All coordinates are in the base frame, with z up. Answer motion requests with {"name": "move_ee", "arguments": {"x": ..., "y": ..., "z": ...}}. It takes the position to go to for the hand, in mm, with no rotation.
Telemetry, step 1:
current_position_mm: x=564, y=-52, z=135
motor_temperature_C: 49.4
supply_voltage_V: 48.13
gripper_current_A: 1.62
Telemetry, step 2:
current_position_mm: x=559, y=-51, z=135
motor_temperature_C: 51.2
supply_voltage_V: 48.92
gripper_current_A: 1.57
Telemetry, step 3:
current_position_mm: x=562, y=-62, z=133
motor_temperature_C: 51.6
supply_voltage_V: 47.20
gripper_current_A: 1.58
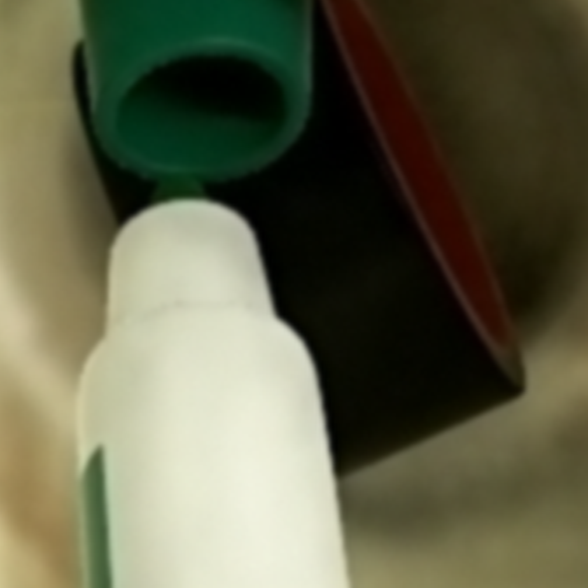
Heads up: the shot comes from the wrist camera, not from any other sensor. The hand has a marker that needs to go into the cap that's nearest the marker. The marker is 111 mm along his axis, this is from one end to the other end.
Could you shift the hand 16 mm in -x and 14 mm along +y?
{"name": "move_ee", "arguments": {"x": 546, "y": -48, "z": 133}}

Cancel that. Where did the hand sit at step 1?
x=564, y=-52, z=135
